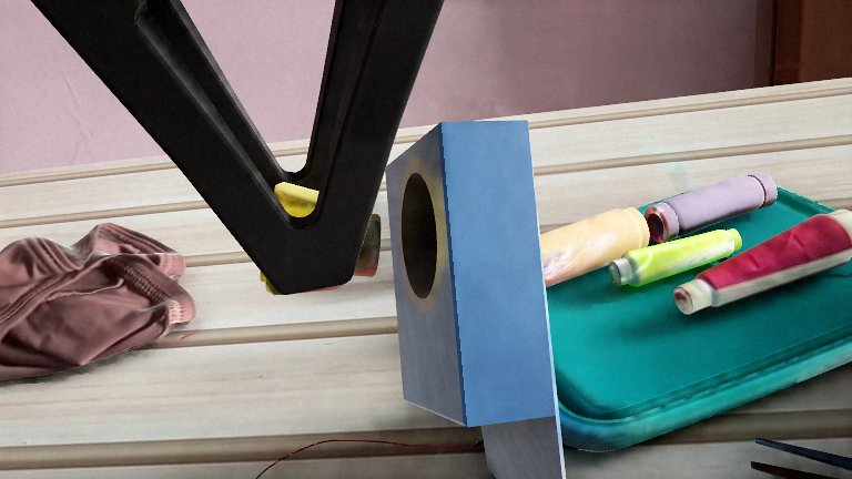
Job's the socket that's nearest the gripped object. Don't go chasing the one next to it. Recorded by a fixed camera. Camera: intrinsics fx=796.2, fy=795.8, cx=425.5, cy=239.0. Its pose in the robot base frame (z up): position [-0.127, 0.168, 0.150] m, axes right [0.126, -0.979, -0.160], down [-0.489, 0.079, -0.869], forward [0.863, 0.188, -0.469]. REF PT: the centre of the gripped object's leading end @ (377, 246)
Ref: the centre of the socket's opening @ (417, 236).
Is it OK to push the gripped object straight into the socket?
No. Tilt the gripped object's rear end 7° down in the image and 6° towards the camera, pivoting on its leading end. Then push it straight in.
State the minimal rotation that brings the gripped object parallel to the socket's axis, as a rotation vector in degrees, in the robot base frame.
[-3, -3, 8]
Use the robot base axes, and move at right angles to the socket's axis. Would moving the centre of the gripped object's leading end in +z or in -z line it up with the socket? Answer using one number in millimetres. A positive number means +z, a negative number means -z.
2
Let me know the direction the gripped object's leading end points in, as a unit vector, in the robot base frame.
[0.24, -0.93, -0.29]
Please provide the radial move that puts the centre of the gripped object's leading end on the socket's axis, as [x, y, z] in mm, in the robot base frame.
[-0.6, -0.8, 2.0]
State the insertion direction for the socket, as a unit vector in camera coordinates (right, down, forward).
[0.96, -0.06, 0.28]
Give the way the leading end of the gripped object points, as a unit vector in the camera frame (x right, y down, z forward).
[0.98, 0.06, 0.17]
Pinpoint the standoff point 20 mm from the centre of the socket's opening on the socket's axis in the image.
(322, 242)
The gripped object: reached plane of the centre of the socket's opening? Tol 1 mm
No
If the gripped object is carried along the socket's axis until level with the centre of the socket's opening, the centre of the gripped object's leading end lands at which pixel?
(416, 243)
